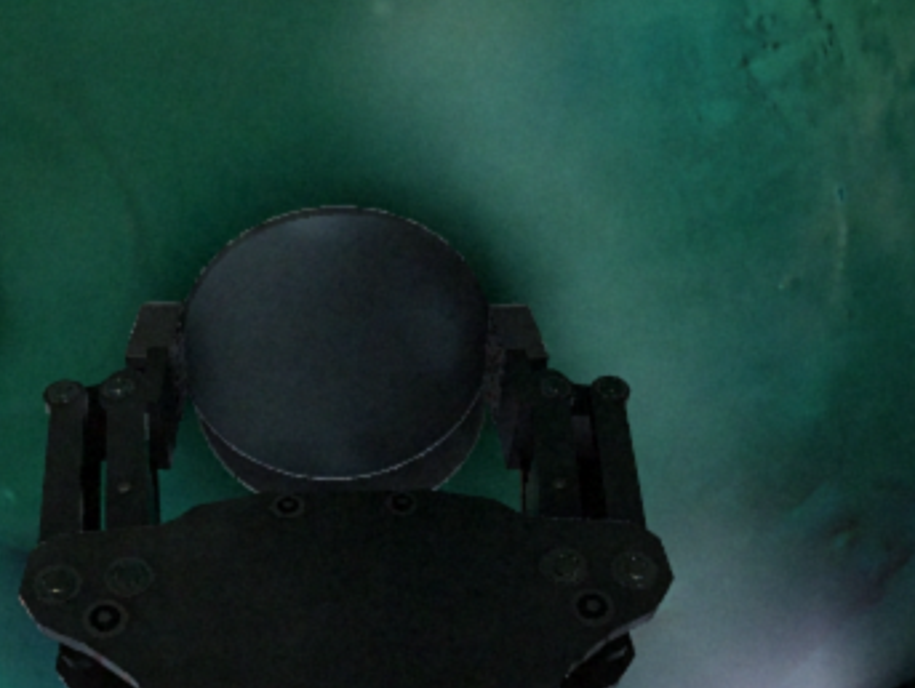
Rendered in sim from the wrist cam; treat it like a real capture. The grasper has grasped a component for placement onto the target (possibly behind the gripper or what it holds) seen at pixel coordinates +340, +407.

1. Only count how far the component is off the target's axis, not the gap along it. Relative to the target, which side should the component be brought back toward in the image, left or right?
Right

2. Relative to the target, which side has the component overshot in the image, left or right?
Left

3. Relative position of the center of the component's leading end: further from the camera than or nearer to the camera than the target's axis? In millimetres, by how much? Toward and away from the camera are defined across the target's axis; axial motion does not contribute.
Nearer, 16.9 mm

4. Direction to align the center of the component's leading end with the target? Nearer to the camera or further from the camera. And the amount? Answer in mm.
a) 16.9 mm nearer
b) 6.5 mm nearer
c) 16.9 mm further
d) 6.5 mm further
c
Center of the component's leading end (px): (336,350)
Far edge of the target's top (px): (331,518)
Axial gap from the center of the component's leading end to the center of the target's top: 4.5 mm
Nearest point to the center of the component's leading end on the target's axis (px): (339,419)
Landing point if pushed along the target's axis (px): (337,339)
